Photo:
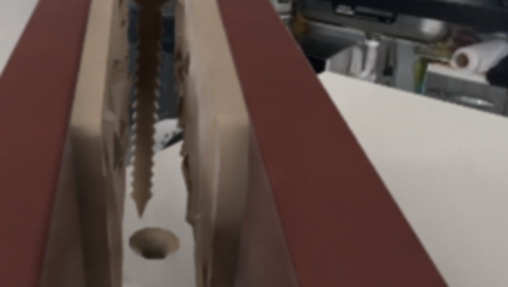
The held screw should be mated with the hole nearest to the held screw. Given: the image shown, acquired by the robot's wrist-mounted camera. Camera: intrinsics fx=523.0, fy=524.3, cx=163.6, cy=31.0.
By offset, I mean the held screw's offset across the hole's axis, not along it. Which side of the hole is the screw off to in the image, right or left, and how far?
Left, 2.4 mm
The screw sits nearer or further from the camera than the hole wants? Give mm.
Further, 1.7 mm.
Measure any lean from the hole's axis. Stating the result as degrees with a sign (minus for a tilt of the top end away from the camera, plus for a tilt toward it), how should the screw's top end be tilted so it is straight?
-5.5°
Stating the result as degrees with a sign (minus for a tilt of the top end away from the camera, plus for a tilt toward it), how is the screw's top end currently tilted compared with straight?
+5.5°
